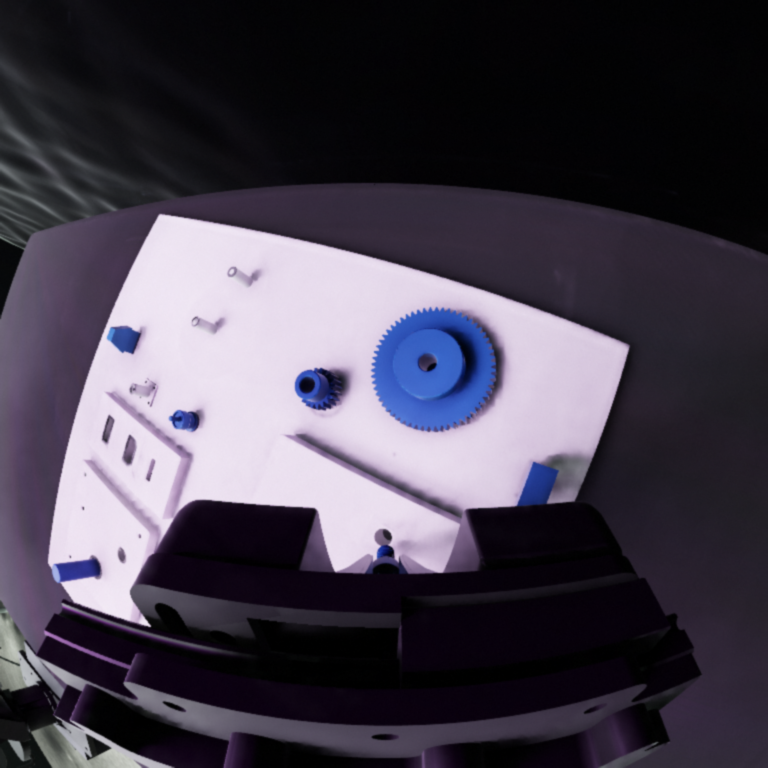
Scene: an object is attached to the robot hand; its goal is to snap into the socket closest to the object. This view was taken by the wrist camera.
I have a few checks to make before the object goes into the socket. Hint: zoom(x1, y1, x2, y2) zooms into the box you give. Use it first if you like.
zoom(330, 500, 430, 600)
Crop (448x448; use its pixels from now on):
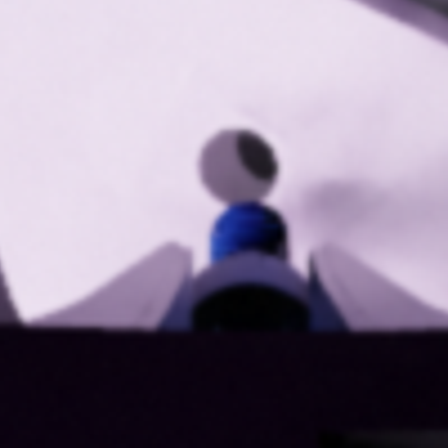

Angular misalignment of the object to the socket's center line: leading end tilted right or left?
left

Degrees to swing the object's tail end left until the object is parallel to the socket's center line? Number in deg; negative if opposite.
+17

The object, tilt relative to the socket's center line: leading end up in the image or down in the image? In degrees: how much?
up, 7 deg

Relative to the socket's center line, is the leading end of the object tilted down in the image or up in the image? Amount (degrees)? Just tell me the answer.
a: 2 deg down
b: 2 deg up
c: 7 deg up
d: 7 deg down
c

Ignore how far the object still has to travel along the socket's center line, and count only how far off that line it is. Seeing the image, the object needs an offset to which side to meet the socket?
The left

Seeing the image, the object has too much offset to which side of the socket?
The right

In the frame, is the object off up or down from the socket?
down
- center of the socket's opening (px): (237, 167)
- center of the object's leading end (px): (249, 235)
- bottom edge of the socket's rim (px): (237, 206)
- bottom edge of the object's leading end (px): (249, 270)
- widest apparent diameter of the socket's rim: 80 px
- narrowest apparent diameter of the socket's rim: 75 px
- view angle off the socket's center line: 21 deg
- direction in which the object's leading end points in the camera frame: [0.00, 0.06, 1.00]
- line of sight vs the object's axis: 21 deg
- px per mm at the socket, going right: 9.0
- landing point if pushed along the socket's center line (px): (273, 217)
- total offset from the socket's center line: 6.6 mm
